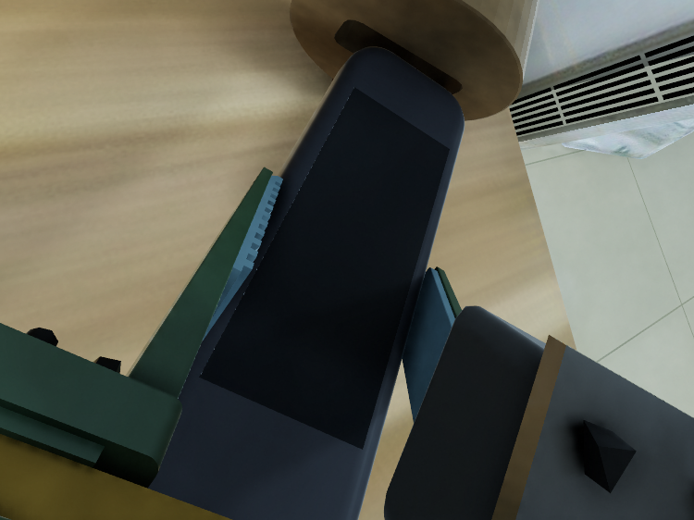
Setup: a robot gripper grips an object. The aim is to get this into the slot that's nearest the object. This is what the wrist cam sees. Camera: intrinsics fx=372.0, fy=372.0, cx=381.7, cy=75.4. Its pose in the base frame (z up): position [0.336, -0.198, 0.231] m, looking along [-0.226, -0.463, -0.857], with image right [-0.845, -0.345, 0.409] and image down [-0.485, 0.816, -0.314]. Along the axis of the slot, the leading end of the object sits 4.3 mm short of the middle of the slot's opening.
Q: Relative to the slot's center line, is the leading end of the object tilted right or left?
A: Right
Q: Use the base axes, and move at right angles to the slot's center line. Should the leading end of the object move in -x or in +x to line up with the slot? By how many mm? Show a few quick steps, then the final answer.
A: Move right ≈ -8.3 mm, along [-0.95, 0.00, 0.31]
Move away from the camera ≈ -1.8 mm, along [-0.31, 0.00, -0.95]
x: -8.3 × -0.95 + -1.8 × -0.31 = 8.4 mm
=> +x, 8.4 mm
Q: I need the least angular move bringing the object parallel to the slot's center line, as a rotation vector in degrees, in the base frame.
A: [-8, 0, 5]
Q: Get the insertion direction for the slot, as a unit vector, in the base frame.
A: [0.00, -1.00, 0.00]
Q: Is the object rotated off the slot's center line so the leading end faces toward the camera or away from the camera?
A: Away
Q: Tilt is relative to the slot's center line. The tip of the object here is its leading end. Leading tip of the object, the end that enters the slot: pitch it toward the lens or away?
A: Toward the lens
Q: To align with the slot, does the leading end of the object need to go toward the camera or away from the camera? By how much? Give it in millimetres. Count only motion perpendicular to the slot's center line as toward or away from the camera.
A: Toward, 1.8 mm
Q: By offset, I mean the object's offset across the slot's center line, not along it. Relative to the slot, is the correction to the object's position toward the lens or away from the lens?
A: Toward the lens
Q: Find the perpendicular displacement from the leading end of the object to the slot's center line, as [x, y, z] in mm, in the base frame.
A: [8.4, 0.0, -0.9]
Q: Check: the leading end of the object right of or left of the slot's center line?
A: Right
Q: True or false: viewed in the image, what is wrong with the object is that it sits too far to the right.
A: True
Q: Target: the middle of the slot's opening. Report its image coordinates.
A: [397, 63]
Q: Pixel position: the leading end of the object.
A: [410, 78]
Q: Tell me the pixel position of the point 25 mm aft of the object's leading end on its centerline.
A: [393, 119]
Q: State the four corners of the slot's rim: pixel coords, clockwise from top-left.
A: [349, 14], [468, 87], [437, 101], [330, 40]
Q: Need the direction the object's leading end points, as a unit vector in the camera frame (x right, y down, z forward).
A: [0.35, -0.72, 0.60]
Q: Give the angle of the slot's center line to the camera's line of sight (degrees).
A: 60°
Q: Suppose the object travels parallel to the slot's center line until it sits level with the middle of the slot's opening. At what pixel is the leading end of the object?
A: [413, 70]
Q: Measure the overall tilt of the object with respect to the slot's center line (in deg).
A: 9°
